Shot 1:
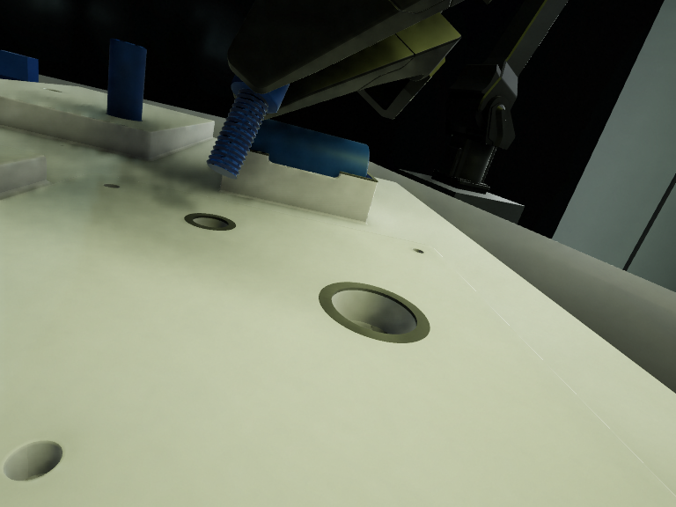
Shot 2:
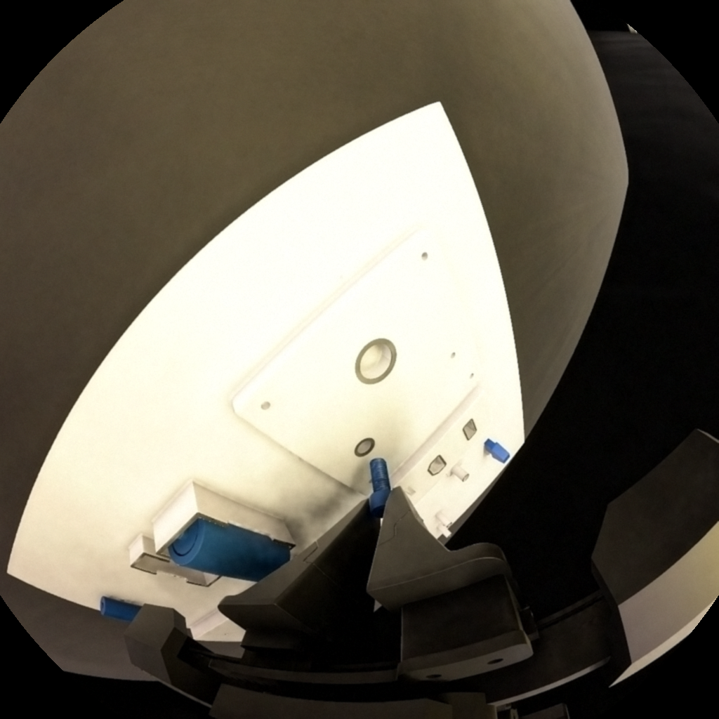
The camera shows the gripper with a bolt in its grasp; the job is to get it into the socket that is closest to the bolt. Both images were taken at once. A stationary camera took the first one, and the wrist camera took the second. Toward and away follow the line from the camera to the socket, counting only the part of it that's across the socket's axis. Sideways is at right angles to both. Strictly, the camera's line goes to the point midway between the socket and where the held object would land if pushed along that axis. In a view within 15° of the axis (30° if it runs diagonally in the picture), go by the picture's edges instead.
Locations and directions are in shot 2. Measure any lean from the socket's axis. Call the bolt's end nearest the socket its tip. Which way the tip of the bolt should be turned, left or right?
It should be turned to the left.
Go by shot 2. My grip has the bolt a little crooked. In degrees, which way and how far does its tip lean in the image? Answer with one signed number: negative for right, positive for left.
-25°
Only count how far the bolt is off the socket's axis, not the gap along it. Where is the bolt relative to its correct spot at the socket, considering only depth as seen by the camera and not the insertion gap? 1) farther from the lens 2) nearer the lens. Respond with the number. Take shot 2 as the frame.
2
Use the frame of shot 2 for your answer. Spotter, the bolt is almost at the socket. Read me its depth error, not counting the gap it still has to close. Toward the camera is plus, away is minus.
+0.7 mm
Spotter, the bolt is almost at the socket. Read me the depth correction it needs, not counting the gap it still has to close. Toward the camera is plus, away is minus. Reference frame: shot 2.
-0.7 mm
